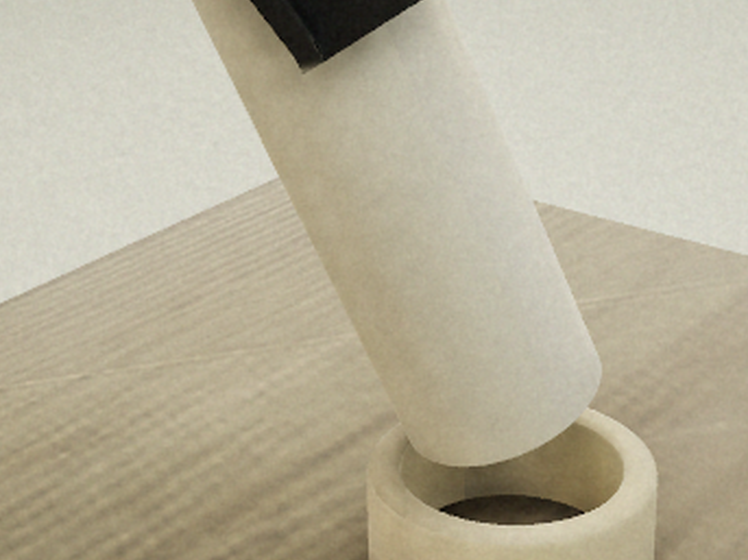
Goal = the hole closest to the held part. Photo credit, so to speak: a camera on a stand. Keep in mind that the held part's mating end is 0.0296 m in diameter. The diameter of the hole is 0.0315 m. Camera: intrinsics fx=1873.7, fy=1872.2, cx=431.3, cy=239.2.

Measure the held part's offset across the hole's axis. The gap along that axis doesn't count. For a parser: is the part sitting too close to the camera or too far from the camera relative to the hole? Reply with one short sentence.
It is too far from the camera.
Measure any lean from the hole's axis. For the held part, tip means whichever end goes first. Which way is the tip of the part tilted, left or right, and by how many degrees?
Right, 20.6 degrees
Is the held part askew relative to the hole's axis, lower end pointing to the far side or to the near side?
far side
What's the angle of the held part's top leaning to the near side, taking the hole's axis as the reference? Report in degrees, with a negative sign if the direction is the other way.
7.5
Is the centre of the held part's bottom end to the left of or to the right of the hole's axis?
left
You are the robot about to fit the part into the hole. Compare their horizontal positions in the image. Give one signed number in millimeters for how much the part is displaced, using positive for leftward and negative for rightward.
+1 mm
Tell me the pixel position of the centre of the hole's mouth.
(512, 461)
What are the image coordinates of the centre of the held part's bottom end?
(503, 398)
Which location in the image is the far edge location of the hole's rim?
(512, 406)
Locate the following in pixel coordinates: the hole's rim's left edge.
(398, 459)
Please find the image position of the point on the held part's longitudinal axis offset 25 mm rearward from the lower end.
(440, 257)
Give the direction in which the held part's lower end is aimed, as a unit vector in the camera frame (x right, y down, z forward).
[0.36, 0.81, 0.47]
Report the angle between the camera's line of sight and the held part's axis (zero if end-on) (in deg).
56.6
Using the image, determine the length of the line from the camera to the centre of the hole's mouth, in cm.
27.0 cm
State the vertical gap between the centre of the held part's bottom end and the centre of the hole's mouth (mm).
9
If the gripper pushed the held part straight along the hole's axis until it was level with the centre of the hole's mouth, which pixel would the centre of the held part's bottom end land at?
(502, 450)
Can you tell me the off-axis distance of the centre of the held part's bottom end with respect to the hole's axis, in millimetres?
3
